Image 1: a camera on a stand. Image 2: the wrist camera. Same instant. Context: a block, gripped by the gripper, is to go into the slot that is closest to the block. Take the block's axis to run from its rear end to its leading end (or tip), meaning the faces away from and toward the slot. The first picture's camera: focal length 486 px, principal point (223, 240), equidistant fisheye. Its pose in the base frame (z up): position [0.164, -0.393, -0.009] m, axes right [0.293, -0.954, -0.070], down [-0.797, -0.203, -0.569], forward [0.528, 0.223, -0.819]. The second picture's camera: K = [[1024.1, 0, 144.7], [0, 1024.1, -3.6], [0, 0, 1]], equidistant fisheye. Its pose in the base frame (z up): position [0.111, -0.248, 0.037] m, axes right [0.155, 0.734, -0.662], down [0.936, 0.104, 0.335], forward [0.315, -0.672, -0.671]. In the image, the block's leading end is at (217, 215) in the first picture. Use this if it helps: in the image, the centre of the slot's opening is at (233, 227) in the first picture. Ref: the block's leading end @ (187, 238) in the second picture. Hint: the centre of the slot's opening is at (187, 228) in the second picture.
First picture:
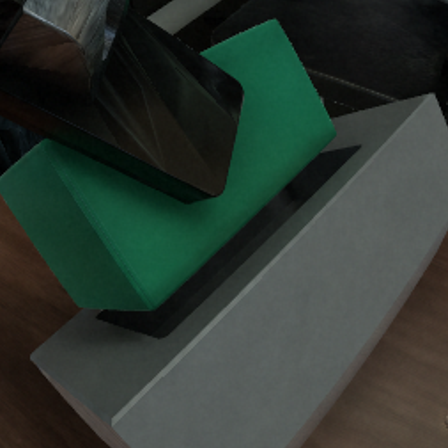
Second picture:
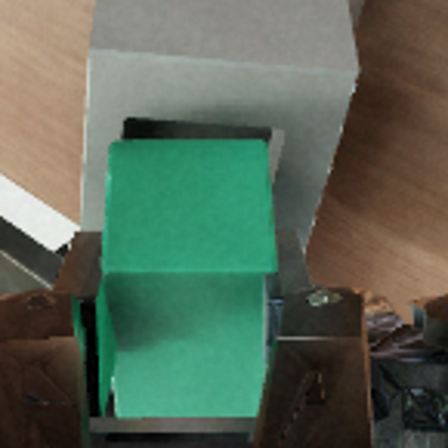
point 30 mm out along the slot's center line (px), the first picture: (156, 97)
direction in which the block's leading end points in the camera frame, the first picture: [0.48, 0.82, 0.31]
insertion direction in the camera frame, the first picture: [0.49, 0.81, 0.33]
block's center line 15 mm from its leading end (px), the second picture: (187, 302)
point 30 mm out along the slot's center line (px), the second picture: (184, 354)
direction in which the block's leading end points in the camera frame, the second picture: [0.03, -0.64, 0.77]
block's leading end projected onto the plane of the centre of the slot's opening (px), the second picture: (188, 222)
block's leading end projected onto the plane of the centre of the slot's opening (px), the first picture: (228, 232)
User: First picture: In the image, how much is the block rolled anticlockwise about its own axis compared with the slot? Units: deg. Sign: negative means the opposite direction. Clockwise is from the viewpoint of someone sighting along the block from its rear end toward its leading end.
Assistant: +6
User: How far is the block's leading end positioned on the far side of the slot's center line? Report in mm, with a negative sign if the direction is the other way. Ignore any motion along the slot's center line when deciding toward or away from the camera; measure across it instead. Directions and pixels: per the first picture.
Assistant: -0.9
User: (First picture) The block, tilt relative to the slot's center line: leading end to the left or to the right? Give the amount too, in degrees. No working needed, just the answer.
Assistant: 1° left
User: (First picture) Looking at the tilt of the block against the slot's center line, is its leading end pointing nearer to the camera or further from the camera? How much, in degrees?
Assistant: 1° nearer
